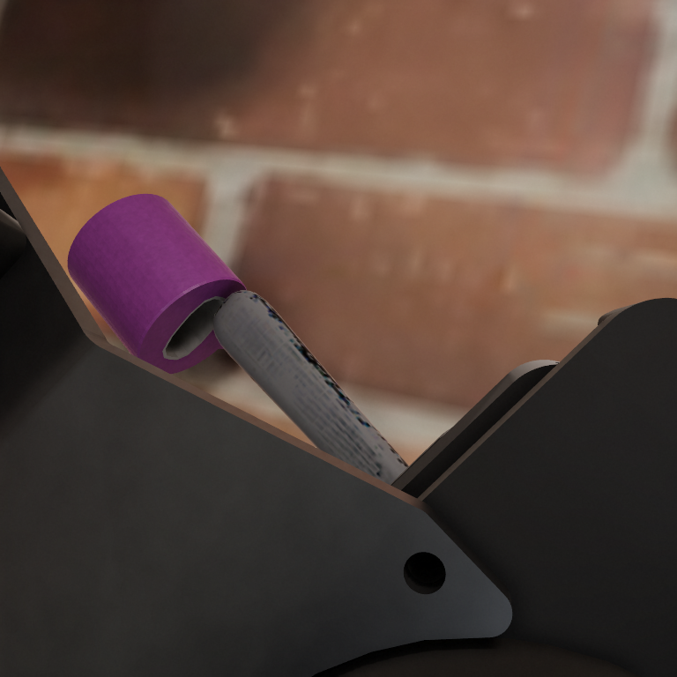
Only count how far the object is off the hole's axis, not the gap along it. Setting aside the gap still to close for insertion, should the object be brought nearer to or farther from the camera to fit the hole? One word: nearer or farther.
farther
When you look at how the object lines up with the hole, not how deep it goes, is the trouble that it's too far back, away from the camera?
No
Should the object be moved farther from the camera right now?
Yes
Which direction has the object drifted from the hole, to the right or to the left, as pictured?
It has drifted to the right.
